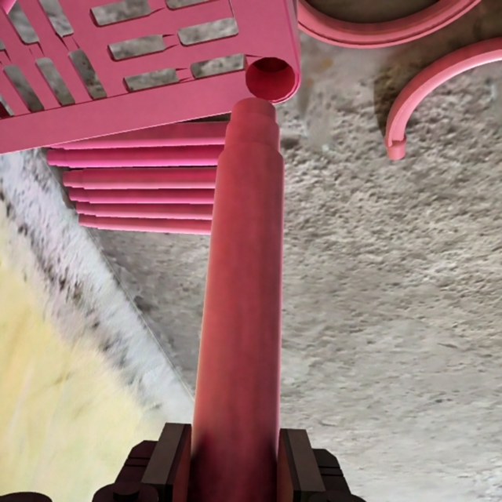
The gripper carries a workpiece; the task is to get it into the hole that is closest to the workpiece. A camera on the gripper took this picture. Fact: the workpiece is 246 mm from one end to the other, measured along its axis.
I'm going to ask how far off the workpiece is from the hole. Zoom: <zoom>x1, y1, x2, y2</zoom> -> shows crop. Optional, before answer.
<zoom>130, 0, 390, 260</zoom>
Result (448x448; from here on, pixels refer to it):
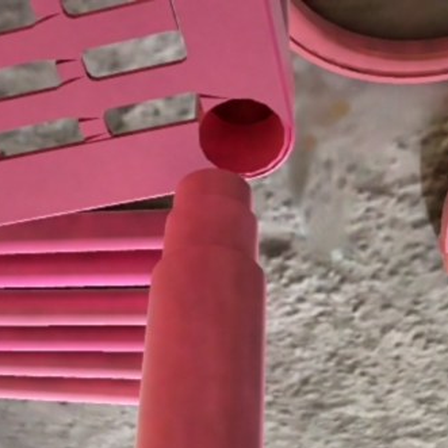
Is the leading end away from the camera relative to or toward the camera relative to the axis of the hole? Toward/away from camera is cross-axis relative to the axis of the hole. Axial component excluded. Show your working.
Leading end at [214, 197], hole at [241, 136]
Gap along the axis ≈ 28.5 mm
Pushed straight in, it lands at [218, 125]
Its miss has a component of 10.1 px toward the camera
Scale that way ≈ 3.57 px/mm
Offset = 10.1 / 3.57 = 2.8 mm
Answer: Toward
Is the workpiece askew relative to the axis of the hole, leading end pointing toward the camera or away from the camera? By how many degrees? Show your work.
If it were straight, the workpiece would be seen about 37° from end-on
It's seen about 47° from end-on
Its tail end leans 47 - 37 = 10° away from the camera, so its leading end points toward the camera
Answer: 10° toward
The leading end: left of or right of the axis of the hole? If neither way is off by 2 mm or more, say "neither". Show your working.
Leading end at [214, 197], hole at [241, 136]
Gap along the axis ≈ 28.5 mm
Pushed straight in, it lands at [218, 125]
Its miss has a component of 23.7 px left
Scale that way ≈ 4.07 px/mm
Offset = 23.7 / 4.07 = 5.8 mm
Answer: Left
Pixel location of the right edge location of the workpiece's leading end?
[253, 199]
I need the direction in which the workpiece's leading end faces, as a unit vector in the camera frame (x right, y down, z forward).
[0.05, -0.87, 0.49]
